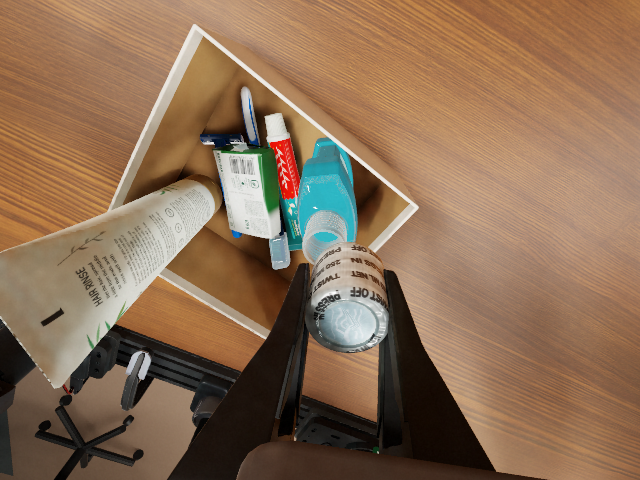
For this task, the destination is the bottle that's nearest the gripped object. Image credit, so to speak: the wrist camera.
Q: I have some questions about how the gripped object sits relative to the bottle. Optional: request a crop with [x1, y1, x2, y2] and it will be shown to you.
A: [240, 220, 420, 400]
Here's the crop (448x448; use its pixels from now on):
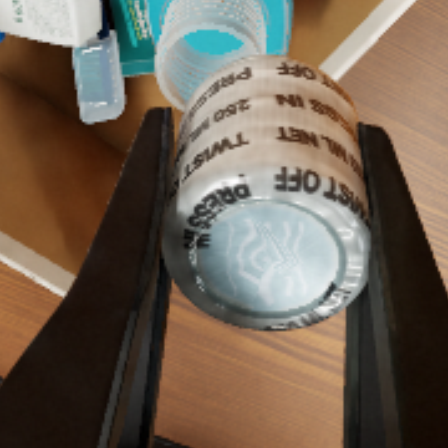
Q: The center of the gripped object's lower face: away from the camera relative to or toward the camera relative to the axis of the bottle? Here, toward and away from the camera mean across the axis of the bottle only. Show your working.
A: Leading end at [269, 123], bottle at [209, 72]
Gap along the axis ≈ 22.8 mm
Pushed straight on, it lands at [267, 66]
Its miss has a component of 8.5 px toward the camera
Scale that way ≈ 4.07 px/mm
Offset = 8.5 / 4.07 = 2.1 mm
Answer: toward
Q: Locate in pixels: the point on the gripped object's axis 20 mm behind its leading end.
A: [267, 189]
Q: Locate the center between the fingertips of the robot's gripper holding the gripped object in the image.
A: [271, 139]
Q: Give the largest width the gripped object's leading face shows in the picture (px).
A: 166 px
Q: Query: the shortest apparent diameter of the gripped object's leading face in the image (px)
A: 139 px
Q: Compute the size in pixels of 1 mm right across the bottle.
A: 4.6
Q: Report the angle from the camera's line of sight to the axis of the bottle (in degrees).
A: 29 deg
